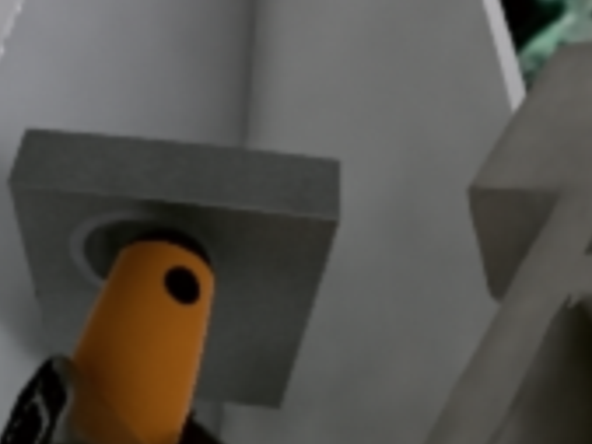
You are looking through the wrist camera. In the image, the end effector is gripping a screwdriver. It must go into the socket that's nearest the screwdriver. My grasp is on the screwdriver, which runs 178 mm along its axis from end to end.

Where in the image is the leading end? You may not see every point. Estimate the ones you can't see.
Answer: (172, 251)

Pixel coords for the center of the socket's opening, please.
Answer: (141, 257)

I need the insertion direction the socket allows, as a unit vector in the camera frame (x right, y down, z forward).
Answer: [0.14, -0.83, 0.54]

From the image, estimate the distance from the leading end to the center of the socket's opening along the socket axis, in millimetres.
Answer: 1.6

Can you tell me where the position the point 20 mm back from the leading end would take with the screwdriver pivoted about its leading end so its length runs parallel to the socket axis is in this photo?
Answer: (160, 326)

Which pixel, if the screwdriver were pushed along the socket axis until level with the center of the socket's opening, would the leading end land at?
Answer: (173, 246)

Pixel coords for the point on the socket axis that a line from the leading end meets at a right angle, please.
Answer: (140, 262)

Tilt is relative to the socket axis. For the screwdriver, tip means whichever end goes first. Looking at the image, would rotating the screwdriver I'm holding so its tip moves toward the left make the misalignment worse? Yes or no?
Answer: No

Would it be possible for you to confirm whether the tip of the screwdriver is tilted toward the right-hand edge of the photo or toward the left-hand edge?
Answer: It is tilted toward the right-hand edge.

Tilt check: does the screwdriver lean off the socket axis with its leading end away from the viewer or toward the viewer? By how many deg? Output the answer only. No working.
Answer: 2 degrees away

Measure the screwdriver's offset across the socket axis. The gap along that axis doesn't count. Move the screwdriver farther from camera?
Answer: Yes
